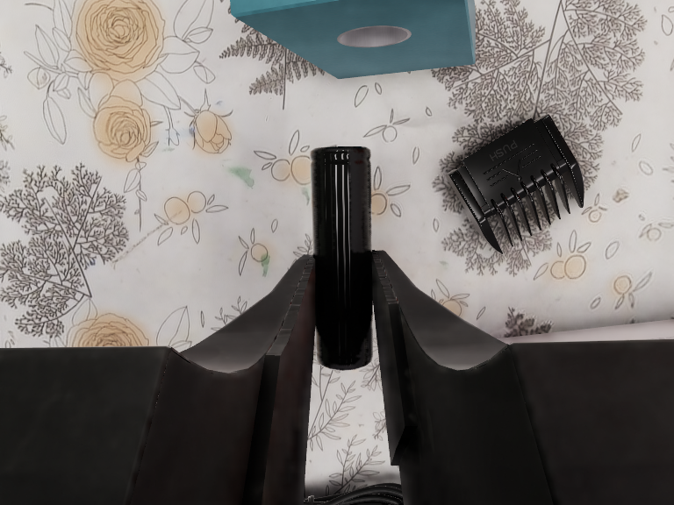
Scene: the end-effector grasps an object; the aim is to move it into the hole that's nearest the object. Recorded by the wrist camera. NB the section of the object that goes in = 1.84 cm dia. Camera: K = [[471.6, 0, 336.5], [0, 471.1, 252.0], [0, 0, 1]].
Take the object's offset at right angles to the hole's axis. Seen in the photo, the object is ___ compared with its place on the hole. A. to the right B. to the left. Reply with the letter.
B
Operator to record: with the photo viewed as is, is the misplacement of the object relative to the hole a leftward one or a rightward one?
Leftward
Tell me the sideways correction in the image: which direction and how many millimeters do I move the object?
Right, 11.4 mm
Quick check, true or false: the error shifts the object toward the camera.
True
